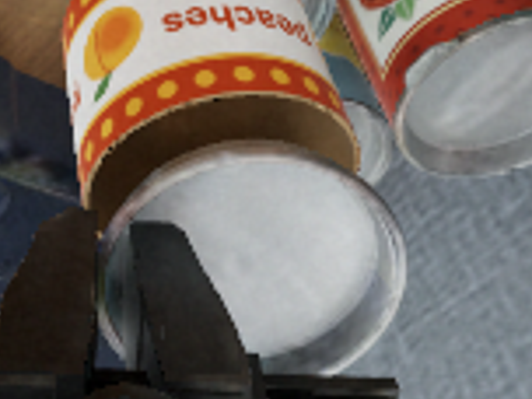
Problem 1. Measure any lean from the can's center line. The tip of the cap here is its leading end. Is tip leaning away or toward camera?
away

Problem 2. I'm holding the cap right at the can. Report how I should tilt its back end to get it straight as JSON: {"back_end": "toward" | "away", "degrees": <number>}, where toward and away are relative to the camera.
{"back_end": "away", "degrees": 16}

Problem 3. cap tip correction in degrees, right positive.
-2
